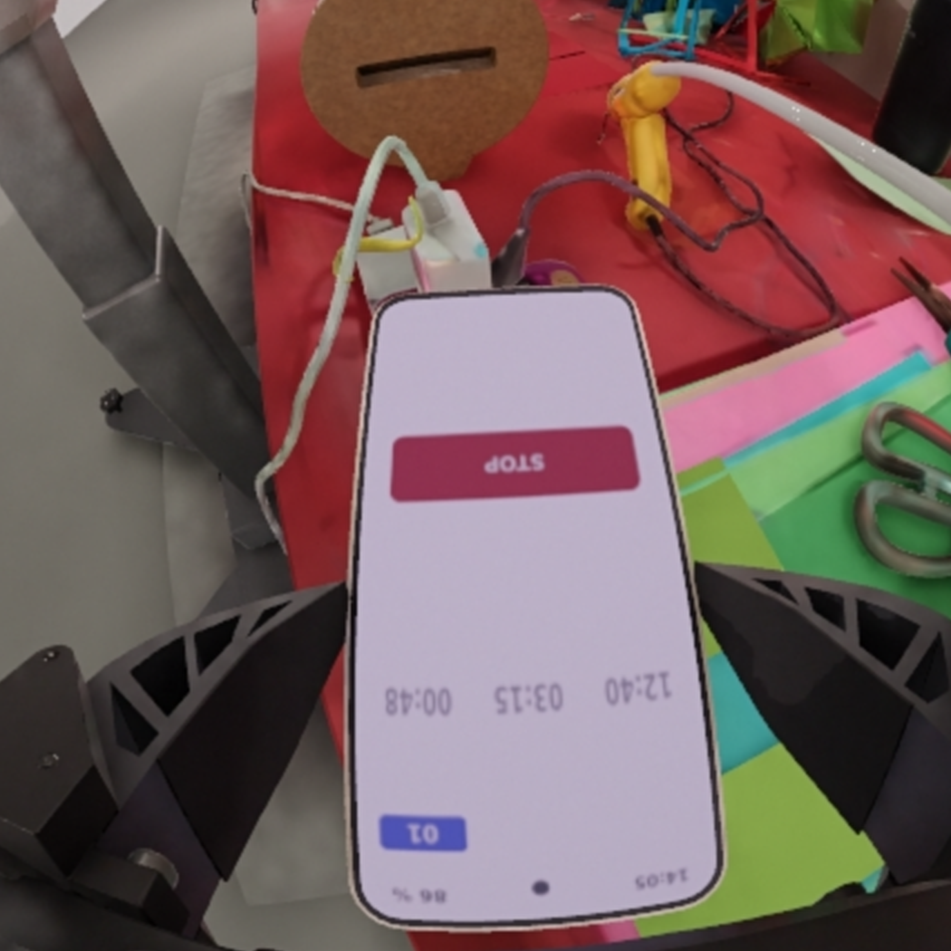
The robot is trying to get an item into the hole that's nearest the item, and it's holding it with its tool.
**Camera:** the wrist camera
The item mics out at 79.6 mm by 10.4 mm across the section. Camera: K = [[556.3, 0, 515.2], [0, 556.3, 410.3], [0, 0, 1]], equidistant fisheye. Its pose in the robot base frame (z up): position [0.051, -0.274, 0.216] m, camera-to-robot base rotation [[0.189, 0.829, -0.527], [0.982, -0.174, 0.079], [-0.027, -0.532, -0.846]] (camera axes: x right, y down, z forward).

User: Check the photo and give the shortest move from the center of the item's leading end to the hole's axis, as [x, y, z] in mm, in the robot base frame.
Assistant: [0.0, -10.2, -4.3]
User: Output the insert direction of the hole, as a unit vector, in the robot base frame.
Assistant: [-1.00, 0.00, 0.00]
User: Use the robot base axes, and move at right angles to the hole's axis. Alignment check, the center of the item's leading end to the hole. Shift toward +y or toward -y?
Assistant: -y
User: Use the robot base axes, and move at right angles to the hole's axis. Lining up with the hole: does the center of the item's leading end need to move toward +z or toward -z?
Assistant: -z
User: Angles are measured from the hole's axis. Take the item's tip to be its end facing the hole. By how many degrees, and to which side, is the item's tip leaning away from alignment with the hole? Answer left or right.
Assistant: 8 degrees, right
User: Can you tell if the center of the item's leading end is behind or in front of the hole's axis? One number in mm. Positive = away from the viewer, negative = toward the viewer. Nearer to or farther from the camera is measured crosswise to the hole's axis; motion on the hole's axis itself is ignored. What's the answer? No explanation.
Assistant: -3.5
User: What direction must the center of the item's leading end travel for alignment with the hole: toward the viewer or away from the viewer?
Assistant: Away
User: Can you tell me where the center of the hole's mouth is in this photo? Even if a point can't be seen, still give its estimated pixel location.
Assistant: (426, 66)
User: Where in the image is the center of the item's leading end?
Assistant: (503, 295)
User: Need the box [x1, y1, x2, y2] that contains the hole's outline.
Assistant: [353, 46, 497, 89]
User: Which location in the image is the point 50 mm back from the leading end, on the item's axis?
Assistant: (512, 438)
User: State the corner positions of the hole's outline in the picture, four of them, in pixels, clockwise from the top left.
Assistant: (353, 67), (496, 46), (497, 68), (357, 89)
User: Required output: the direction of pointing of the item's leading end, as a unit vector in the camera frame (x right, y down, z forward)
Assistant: [-0.06, -0.85, 0.53]
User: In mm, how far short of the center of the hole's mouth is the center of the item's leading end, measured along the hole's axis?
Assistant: Can't tell exactly from this far: roughly 186 to 222 mm. A closer look would settle it.
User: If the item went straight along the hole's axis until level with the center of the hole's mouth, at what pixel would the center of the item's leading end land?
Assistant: (442, 57)
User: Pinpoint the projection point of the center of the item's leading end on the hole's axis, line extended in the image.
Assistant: (472, 310)
